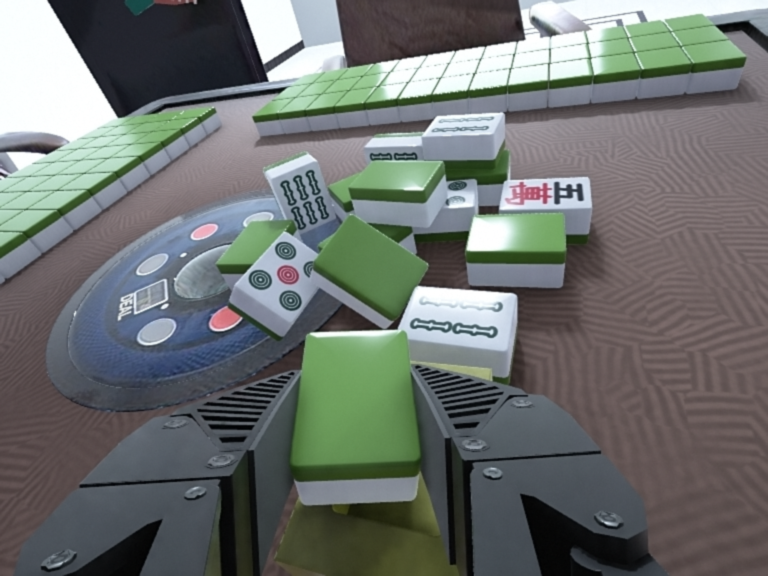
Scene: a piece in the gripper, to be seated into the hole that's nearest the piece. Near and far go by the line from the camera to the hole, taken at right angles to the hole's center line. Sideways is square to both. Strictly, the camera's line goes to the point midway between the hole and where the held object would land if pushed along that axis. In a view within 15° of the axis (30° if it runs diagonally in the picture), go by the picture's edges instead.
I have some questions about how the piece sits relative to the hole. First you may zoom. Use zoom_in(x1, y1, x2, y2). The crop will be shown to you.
zoom_in(190, 266, 500, 576)
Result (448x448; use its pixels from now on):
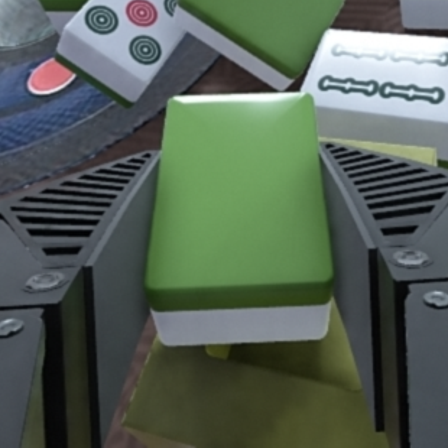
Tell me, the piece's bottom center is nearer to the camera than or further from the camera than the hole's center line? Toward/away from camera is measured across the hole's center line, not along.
Further
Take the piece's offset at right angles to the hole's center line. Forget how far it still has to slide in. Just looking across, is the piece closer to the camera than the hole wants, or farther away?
farther away
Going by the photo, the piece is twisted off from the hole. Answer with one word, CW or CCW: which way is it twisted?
CCW
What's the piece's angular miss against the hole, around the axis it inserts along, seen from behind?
18 degrees counterclockwise
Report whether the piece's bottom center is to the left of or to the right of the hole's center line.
Left
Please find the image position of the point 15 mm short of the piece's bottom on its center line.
(241, 202)
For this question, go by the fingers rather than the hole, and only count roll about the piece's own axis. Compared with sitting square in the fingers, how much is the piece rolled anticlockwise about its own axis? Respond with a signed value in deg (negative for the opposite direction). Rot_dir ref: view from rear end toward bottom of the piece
-1
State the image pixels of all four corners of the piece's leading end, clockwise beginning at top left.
(179, 157), (309, 152), (328, 341), (159, 348)
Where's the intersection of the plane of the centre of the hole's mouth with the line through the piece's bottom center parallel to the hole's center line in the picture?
(251, 252)
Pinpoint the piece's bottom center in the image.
(244, 237)
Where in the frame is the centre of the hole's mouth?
(308, 260)
